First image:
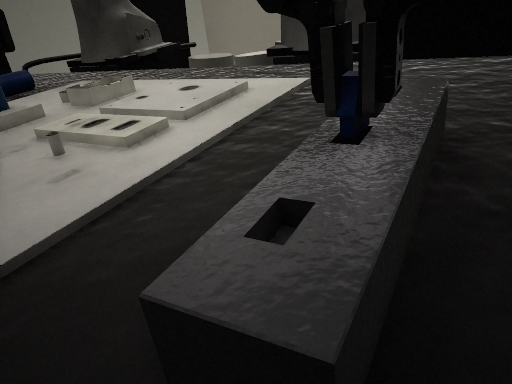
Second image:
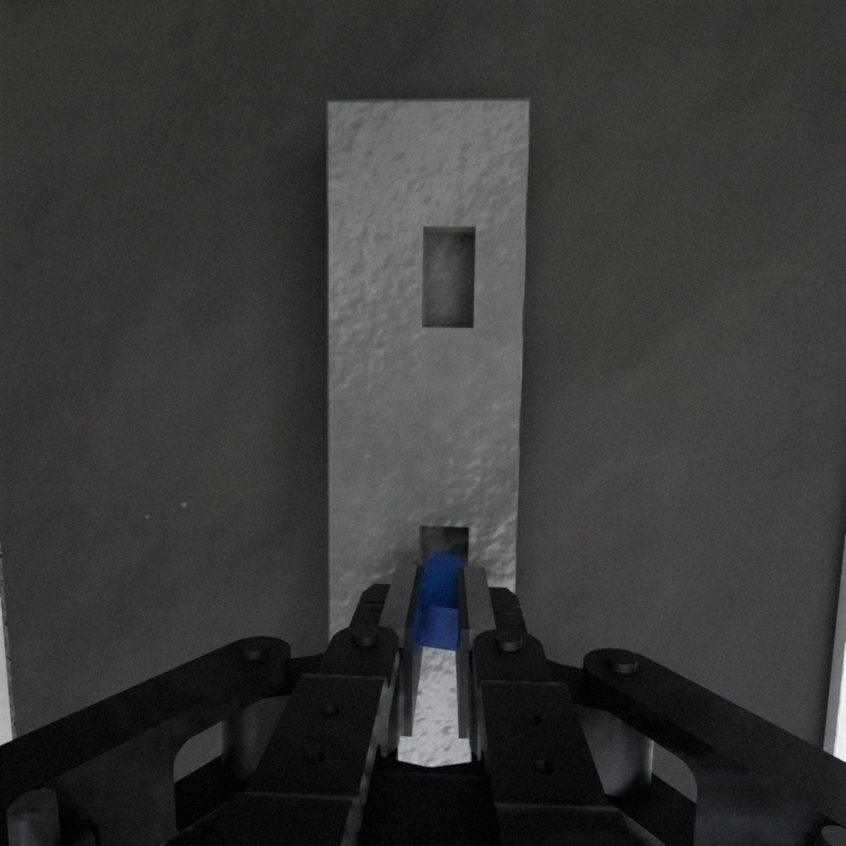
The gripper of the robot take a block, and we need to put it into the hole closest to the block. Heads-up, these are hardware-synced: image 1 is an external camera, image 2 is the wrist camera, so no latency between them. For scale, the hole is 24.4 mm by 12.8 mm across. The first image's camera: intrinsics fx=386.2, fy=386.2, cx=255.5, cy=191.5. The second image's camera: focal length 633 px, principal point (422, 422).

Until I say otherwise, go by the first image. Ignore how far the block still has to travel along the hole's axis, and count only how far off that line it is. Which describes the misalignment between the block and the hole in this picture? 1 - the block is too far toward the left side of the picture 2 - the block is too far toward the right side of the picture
2

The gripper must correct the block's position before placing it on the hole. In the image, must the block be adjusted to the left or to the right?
To the left

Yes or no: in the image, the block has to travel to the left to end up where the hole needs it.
Yes

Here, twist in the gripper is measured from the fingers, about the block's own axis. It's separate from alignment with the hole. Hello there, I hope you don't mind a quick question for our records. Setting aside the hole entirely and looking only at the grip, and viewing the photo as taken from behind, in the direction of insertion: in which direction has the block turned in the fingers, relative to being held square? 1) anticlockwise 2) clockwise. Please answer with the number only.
2

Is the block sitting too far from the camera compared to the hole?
Yes

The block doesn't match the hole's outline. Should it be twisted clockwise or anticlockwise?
anticlockwise
